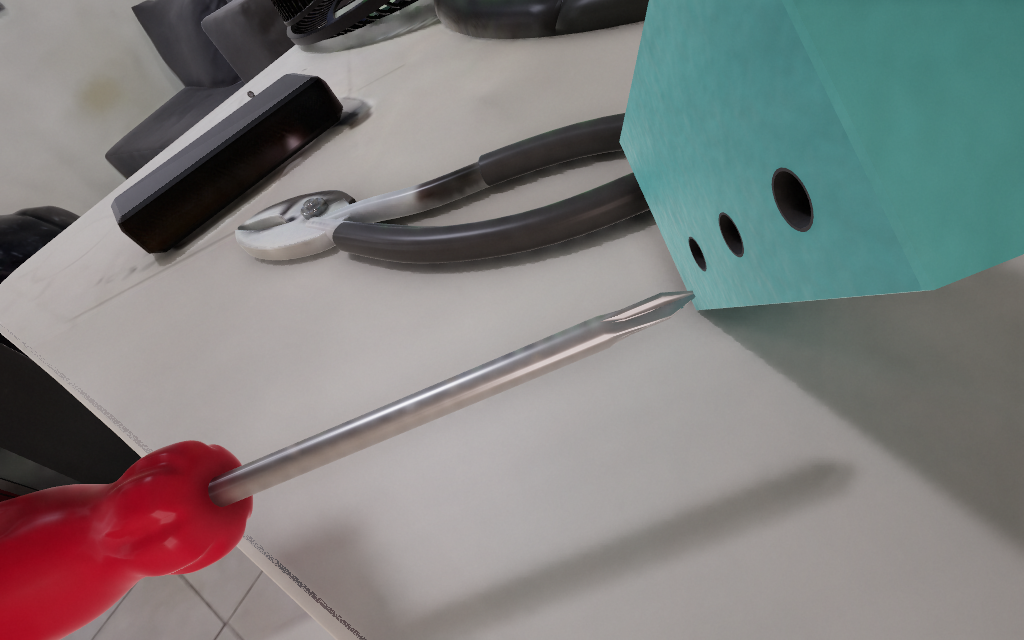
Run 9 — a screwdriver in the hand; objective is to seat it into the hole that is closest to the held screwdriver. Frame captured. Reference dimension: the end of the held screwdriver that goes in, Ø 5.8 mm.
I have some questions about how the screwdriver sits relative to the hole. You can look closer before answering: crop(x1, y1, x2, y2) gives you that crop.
crop(470, 40, 820, 390)
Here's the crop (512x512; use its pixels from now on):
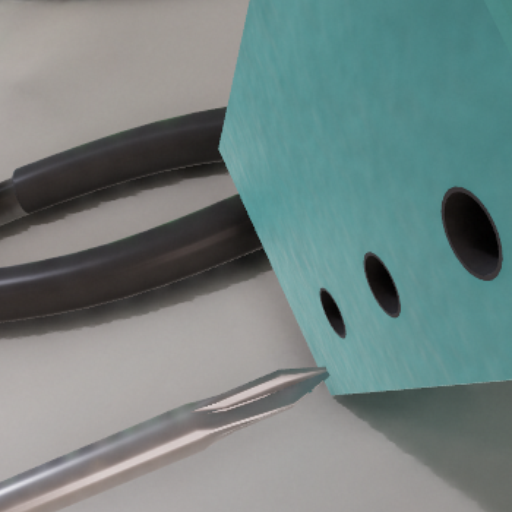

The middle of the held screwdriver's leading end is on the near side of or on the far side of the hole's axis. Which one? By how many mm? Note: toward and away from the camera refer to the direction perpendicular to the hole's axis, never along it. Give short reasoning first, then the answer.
Leading end at (326, 372), hole at (381, 285)
Gap along the axis ≈ 8.0 mm
Pushed straight in, it lands at (395, 342)
Its miss has a component of 11.1 px to the far side
Scale that way ≈ 3.14 px/mm
Offset = 11.1 / 3.14 = 3.5 mm
So: Far side, 3.5 mm

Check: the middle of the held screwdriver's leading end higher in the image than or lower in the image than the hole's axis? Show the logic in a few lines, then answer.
Leading end at (326, 372), hole at (381, 285)
Gap along the axis ≈ 8.0 mm
Pushed straight in, it lands at (395, 342)
Its miss has a component of 58.5 px toward the bottom of the picture
Scale that way ≈ 9.2 px/mm
Offset = 58.5 / 9.2 = 6.4 mm
So: Lower

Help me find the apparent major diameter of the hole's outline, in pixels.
64 px

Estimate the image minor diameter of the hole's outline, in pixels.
22 px

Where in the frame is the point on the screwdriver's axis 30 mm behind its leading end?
(82, 473)

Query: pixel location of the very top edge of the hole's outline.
(367, 256)

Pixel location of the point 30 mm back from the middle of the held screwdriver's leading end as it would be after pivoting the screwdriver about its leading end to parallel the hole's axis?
(84, 475)

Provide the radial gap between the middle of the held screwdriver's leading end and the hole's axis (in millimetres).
7.3 mm
